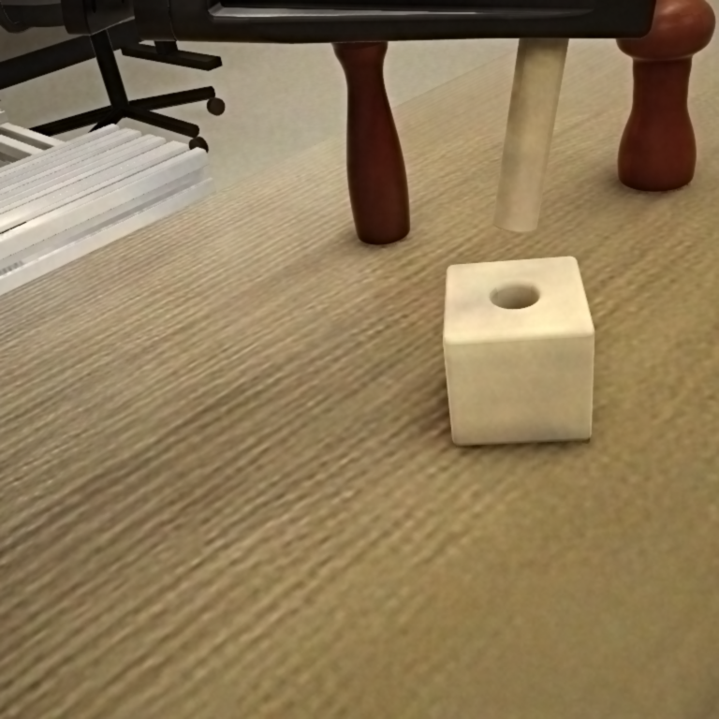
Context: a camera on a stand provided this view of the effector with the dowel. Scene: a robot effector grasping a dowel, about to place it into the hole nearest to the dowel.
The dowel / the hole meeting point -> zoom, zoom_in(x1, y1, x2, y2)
zoom_in(369, 60, 719, 410)
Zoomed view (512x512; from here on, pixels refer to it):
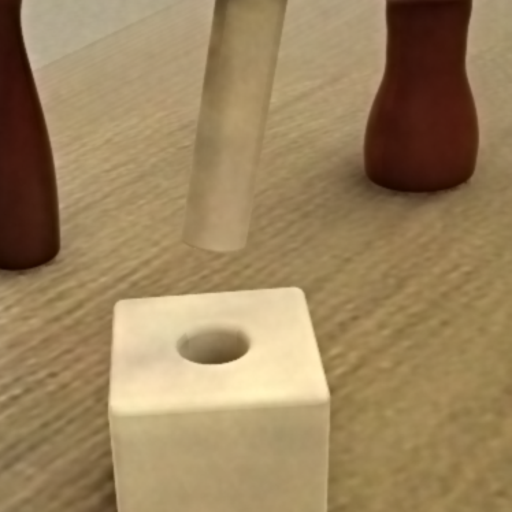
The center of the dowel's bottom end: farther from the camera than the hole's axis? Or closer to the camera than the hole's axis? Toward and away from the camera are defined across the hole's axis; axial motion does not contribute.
farther
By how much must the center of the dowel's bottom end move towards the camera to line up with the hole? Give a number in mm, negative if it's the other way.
4.1
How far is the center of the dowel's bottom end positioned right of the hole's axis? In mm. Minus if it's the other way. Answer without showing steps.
0.4
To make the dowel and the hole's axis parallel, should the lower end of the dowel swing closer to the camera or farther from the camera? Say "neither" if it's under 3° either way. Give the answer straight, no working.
farther
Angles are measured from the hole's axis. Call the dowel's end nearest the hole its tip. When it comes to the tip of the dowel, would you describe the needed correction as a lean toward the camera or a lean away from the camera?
Away
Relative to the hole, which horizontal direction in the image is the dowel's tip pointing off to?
Left
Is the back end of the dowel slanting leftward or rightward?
It slants rightward.
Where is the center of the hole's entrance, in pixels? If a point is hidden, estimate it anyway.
[213, 342]
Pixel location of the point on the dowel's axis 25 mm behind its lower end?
[242, 56]
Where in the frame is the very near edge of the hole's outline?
[213, 361]
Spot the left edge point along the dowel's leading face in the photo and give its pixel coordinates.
[180, 239]
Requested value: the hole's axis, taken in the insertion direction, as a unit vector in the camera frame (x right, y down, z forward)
[0.14, 0.81, 0.57]
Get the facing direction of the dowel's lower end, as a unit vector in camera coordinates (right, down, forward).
[-0.07, 0.89, 0.46]
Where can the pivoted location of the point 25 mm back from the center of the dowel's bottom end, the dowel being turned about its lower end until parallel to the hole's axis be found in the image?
[206, 64]
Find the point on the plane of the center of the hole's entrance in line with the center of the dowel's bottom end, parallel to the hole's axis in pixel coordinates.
[215, 327]
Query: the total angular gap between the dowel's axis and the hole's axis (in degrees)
14°
